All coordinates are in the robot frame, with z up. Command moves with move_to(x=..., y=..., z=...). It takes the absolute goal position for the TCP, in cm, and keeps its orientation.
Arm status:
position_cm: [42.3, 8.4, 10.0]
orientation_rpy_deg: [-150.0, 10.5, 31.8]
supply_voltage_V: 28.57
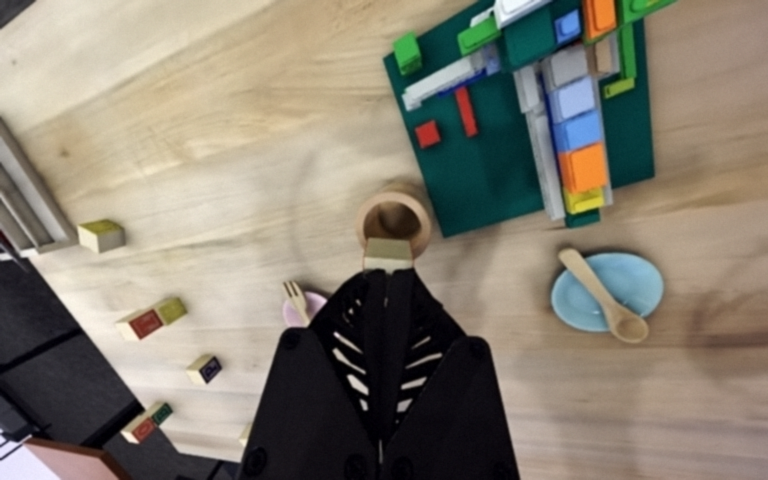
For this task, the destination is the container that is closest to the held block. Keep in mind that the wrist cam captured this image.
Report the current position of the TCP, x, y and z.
[42.3, 8.4, 10.0]

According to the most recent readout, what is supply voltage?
28.57 V
